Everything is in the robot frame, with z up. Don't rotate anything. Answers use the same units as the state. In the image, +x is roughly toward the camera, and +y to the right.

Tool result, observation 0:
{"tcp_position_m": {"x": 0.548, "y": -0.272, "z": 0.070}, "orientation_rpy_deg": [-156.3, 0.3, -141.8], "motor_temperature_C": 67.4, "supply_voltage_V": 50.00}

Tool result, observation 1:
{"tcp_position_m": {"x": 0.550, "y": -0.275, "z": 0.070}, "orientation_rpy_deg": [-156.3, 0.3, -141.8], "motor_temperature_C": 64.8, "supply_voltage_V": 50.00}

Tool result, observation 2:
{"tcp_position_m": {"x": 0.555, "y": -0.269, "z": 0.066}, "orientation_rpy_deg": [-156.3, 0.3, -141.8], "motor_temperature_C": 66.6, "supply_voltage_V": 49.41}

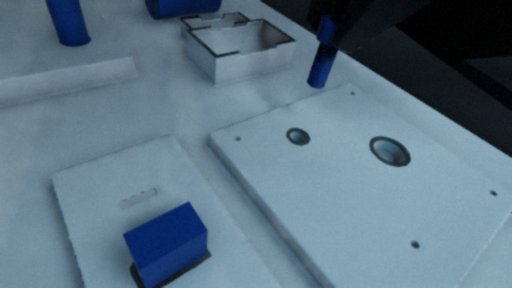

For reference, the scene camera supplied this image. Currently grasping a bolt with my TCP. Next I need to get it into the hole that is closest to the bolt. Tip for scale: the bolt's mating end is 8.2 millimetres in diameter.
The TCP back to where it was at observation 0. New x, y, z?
{"x": 0.548, "y": -0.272, "z": 0.070}
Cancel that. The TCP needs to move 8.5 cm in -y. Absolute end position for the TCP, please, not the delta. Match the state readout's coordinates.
{"x": 0.555, "y": -0.354, "z": 0.066}
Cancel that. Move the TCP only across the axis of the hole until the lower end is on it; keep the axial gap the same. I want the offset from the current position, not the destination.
{"x": 0.003, "y": 0.000, "z": 0.000}
